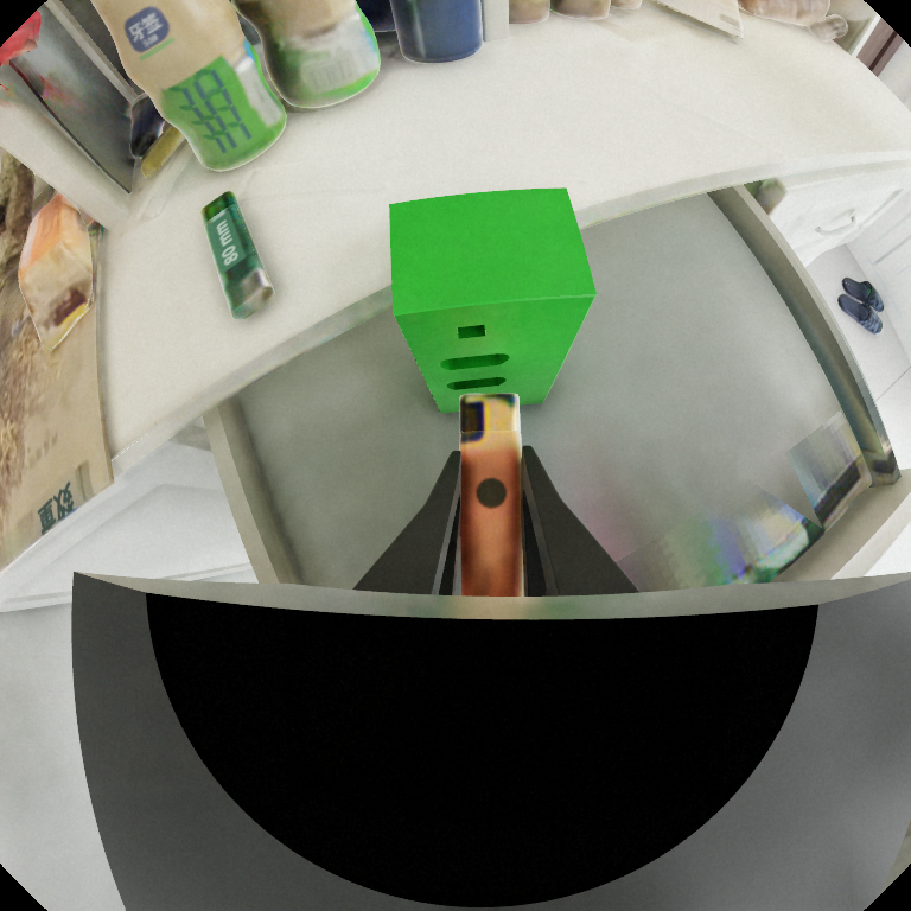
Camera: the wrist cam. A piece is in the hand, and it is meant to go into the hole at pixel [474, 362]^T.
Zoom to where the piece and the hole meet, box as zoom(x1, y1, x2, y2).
zoom(260, 310, 640, 690)
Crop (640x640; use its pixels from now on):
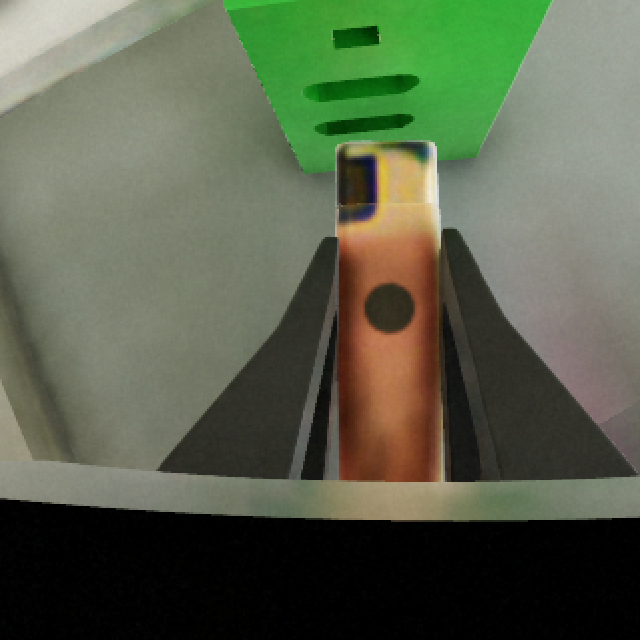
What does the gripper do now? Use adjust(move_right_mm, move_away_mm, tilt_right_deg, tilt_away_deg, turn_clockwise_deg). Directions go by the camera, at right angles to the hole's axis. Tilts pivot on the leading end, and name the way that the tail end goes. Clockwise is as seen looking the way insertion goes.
adjust(-3.9, -12.4, 5, -1, 0)
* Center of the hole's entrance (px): (360, 88)
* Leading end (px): (385, 144)
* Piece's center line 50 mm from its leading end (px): (390, 370)
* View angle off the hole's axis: 70°
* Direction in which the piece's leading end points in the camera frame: [-0.01, -0.99, 0.11]
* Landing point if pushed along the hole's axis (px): (380, 104)
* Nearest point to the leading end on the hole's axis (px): (365, 130)
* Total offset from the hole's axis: 12.9 mm
